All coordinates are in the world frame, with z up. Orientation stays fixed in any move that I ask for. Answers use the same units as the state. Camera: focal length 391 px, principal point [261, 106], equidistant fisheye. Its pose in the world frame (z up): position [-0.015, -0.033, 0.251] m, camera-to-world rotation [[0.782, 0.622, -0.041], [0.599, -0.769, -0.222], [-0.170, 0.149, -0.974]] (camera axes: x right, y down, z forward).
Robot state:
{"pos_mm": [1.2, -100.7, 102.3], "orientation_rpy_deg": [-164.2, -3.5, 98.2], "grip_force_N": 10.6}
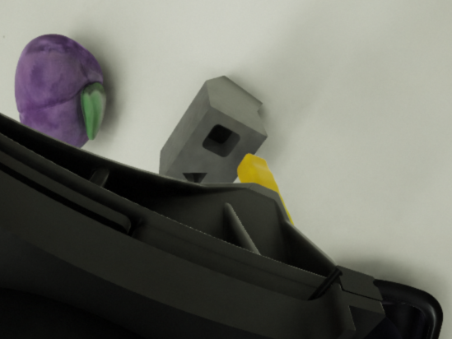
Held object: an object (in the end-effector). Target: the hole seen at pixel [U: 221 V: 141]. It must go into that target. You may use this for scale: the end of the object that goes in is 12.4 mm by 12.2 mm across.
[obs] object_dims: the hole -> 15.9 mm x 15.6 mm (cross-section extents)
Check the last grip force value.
10.6 N

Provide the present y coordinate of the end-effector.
-100.7 mm

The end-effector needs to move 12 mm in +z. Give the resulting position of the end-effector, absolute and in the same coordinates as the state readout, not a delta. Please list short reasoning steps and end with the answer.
Now at [1.2, -100.7, 102.3]
Move by [0.0, 0.0, 12.0]
x: 1.2 + 0.0 = 1.2
y: -100.7 + 0.0 = -100.7
z: 102.3 + 12.0 = 114.3
Final answer: [1.2, -100.7, 114.3]
